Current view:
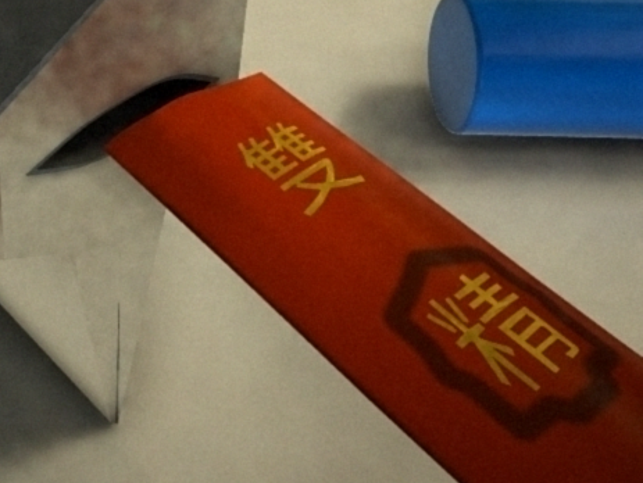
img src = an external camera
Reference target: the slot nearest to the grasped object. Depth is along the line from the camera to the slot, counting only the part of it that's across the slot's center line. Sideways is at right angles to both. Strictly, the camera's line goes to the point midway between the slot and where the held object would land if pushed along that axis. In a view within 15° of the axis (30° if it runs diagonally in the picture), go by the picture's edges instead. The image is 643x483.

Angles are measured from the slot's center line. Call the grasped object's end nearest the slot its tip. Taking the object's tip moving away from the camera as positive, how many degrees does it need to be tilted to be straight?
4°
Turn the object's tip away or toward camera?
away
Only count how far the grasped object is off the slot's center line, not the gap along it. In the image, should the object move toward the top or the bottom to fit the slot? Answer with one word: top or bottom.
bottom
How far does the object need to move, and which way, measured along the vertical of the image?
5.7 mm toward the bottom
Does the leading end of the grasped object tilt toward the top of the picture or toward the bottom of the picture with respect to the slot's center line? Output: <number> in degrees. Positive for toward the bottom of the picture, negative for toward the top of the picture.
-4
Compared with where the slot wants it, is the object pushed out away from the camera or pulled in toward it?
Pushed out
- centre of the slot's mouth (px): [128, 121]
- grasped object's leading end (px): [182, 105]
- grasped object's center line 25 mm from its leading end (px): [340, 237]
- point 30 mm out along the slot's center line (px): [323, 269]
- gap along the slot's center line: 2.3 mm
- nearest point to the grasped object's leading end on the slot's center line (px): [141, 131]
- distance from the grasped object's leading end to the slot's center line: 7.0 mm
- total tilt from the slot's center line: 6°
